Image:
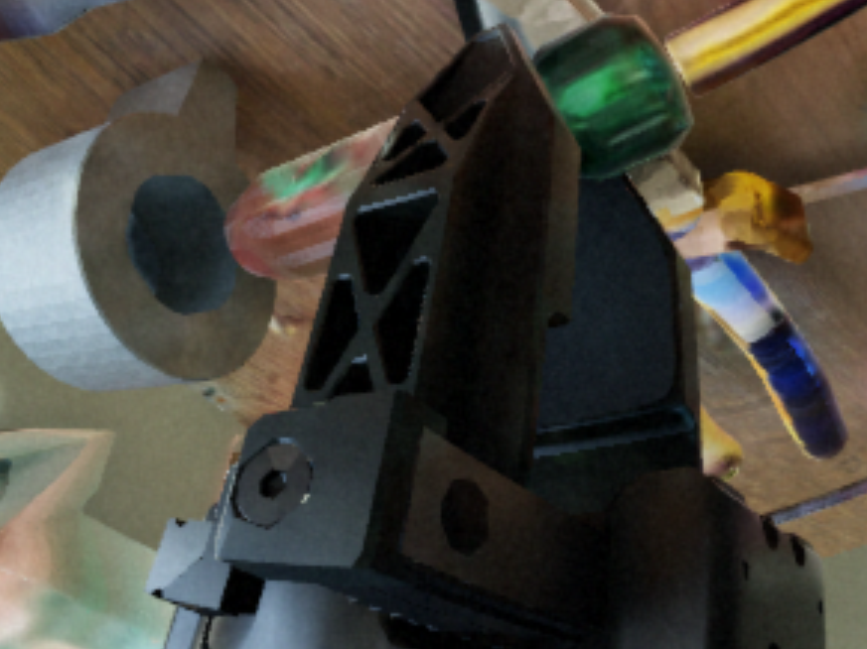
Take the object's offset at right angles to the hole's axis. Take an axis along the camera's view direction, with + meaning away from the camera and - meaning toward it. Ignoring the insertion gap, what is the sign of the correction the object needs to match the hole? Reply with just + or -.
-

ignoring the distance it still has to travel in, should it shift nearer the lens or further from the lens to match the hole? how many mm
nearer the lens, 13.0 mm

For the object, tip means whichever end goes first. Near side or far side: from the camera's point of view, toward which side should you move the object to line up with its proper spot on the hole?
Near side

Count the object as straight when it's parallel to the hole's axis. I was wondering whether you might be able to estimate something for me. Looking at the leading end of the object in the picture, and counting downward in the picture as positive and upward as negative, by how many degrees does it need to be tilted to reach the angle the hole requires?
-3°

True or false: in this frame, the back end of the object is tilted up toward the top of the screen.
True

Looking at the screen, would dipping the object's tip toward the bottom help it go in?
No

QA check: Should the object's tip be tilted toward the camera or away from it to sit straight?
The tip should be tilted 2° away from the camera.

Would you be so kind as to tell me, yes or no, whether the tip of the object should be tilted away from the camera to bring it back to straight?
Yes

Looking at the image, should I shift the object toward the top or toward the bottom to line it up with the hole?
Shift it toward the top of the image.
